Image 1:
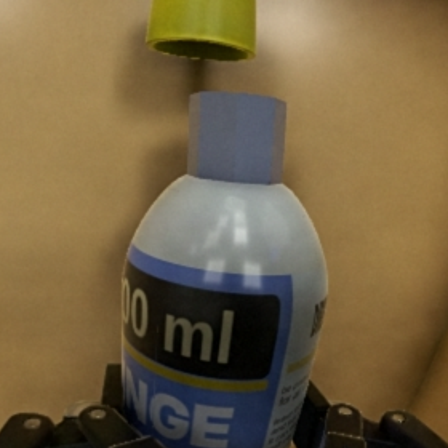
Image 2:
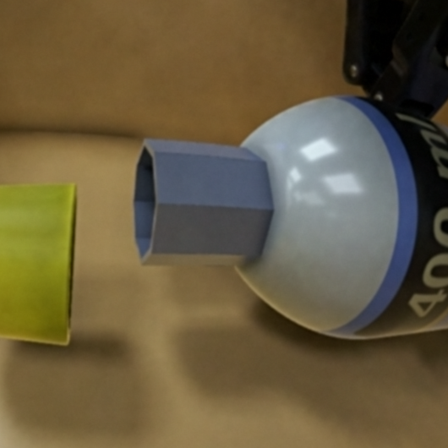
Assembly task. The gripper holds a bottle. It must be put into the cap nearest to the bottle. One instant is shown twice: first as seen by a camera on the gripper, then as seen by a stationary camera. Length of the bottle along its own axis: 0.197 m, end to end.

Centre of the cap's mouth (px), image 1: (200, 50)
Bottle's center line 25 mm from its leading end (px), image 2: (246, 207)
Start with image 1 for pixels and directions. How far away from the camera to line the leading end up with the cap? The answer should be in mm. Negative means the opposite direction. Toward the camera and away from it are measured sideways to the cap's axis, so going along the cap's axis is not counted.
7.8
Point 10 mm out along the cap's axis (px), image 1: (197, 80)
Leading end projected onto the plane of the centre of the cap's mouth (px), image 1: (242, 51)
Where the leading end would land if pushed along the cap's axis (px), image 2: (76, 197)
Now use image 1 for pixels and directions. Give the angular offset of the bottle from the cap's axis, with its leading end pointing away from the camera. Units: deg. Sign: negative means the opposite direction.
1
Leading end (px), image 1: (238, 97)
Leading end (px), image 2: (143, 202)
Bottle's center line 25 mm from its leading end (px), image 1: (234, 180)
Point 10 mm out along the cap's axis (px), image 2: (119, 266)
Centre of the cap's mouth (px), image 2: (72, 264)
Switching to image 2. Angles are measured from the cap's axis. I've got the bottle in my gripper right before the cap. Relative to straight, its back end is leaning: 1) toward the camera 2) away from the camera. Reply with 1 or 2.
2
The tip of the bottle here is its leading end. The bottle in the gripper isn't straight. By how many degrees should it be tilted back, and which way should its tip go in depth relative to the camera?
2°, tip away from the camera
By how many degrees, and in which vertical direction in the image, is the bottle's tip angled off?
3° down
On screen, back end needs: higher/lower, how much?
Lower, 3°
